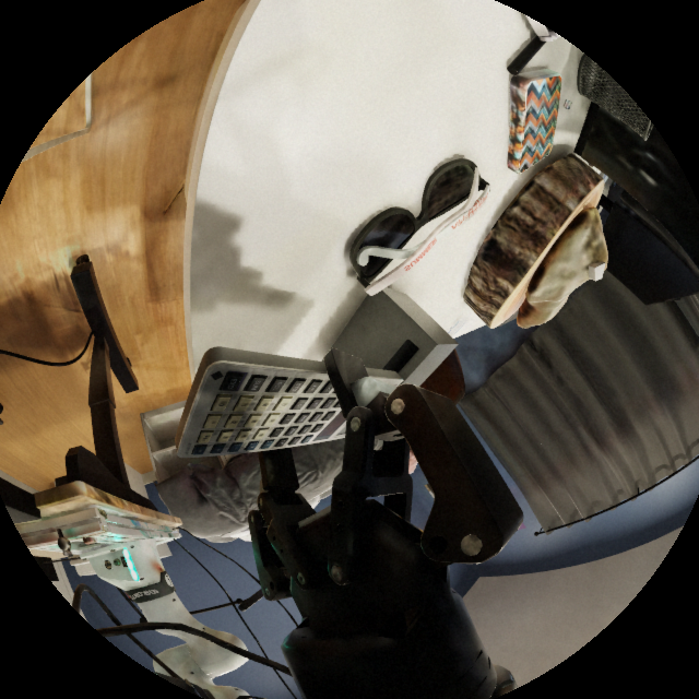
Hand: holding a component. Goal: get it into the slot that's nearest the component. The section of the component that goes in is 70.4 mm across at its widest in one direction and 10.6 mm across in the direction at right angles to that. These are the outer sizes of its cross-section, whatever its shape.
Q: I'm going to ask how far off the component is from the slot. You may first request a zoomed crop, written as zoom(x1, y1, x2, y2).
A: zoom(170, 260, 530, 620)
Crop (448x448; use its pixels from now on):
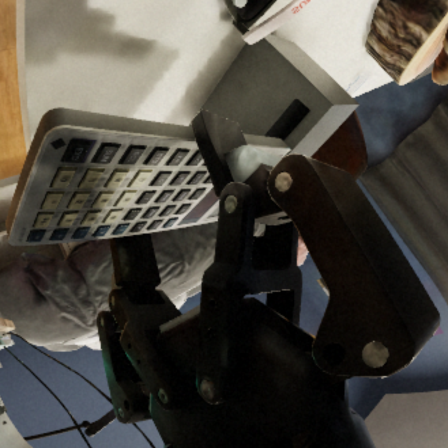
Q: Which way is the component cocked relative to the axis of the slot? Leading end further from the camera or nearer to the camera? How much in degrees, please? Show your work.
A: Leading end at (247, 182)
50 mm back along its center line: (190, 186)
If it were straight, that would be at (190, 201)
The difference has a component of 3.6 px nearer to the camera
At about 1.37 px/mm, that's 3.6 / 1.37 = 2.6 mm
Its back end leans asin(2.6 / 50) = 3° that way, so its leading end points further from the camera
Answer: further, 3°
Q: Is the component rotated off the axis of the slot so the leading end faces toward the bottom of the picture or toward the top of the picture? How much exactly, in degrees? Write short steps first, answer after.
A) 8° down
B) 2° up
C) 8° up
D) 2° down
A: Leading end at (247, 182)
50 mm back along its center line: (190, 186)
If it were straight, that would be at (190, 201)
The difference has a component of 14.7 px toward the top of the picture
At about 2.01 px/mm, that's 14.7 / 2.01 = 7.3 mm
Its back end leans asin(7.3 / 50) = 8° that way, so its leading end points toward the bottom of the picture
Answer: A
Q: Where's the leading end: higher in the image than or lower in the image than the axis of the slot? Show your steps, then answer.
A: Leading end at (247, 182), slot at (270, 142)
Gap along the axis ≈ 29.8 mm
Pushed straight in, it lands at (272, 173)
Its miss has a component of 30.5 px toward the bottom of the picture
Scale that way ≈ 1.46 px/mm
Offset = 30.5 / 1.46 = 20.9 mm
Answer: lower
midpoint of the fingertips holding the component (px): (159, 165)
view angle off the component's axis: 34°
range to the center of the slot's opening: 22.2 cm
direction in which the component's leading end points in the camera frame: [0.62, 0.13, 0.77]
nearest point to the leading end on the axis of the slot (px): (244, 147)
